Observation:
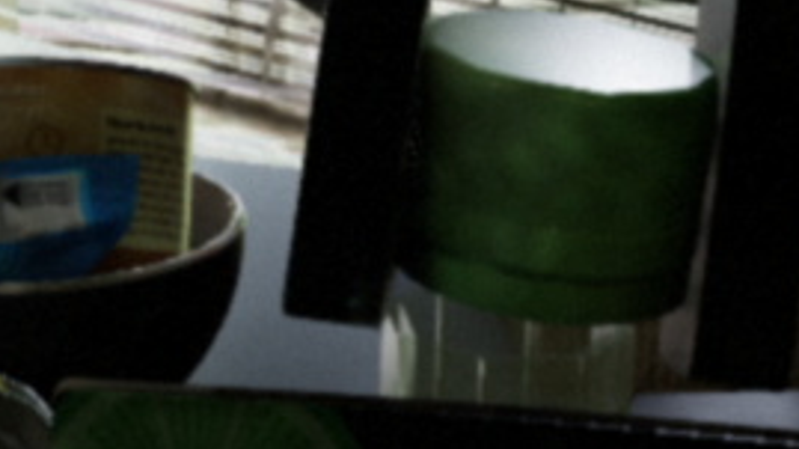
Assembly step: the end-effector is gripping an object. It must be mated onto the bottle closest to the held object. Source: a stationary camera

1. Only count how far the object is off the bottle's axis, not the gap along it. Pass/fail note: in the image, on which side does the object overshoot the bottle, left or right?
Right
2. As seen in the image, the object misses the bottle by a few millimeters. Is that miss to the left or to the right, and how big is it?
To the right, 2 mm
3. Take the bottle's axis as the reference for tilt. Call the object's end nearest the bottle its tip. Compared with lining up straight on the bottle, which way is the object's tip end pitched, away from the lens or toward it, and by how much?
Away from the lens, 2°
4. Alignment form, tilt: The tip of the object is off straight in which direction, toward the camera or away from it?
The tip is off straight by 2° away from the camera.
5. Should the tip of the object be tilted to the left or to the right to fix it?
The tip should be tilted to the right.
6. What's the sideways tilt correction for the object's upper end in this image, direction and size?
Left, 5°
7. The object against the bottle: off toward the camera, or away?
toward the camera
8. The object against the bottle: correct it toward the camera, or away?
away
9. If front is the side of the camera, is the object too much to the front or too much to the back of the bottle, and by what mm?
Too much to the front, 2 mm.
